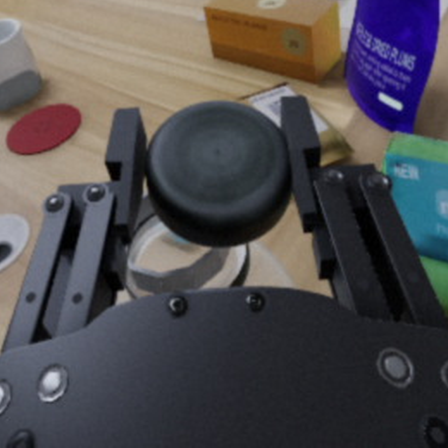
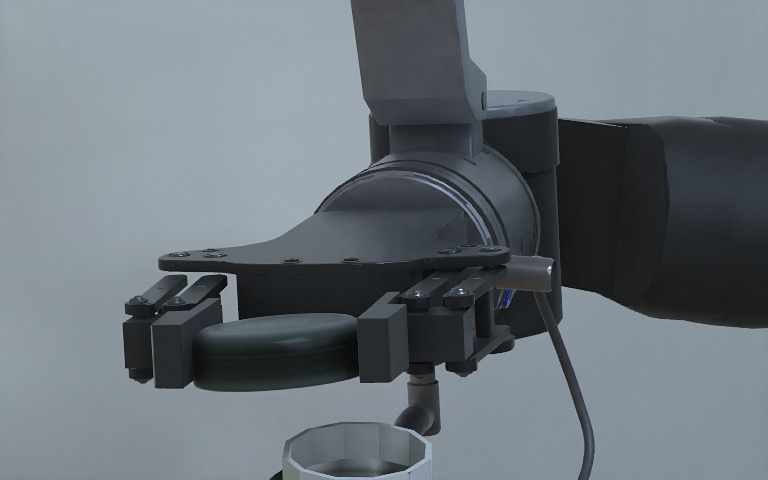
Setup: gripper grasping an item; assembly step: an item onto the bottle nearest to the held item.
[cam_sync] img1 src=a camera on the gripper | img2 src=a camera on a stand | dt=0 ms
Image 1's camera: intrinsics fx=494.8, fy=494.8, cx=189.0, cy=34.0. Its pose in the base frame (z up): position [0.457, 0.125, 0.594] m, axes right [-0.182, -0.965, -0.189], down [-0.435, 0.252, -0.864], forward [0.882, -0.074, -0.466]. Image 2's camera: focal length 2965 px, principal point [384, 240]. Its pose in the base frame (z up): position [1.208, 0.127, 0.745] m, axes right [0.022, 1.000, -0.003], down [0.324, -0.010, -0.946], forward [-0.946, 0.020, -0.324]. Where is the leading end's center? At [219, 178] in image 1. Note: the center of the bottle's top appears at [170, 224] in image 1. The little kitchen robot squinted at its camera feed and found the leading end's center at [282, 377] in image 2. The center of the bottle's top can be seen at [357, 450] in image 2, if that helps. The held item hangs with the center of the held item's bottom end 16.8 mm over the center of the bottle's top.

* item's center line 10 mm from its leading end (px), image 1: [218, 157]
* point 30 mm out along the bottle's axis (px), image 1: [148, 151]
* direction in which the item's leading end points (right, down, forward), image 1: [0.07, 0.75, 0.65]
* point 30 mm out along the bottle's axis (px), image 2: [356, 330]
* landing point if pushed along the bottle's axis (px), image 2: [283, 444]
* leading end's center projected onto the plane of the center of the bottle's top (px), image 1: [228, 218]

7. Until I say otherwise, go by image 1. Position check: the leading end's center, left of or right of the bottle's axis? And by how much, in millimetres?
17 mm right

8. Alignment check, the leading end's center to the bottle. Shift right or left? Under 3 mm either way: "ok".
left

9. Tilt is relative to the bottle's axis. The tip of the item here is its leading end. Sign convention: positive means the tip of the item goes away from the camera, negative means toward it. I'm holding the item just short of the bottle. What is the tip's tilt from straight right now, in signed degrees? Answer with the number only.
13.7

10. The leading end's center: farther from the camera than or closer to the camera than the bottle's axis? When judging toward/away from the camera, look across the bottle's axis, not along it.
closer

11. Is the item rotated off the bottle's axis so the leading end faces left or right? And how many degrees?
4.4° left

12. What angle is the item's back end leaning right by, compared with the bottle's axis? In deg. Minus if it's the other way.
4.4
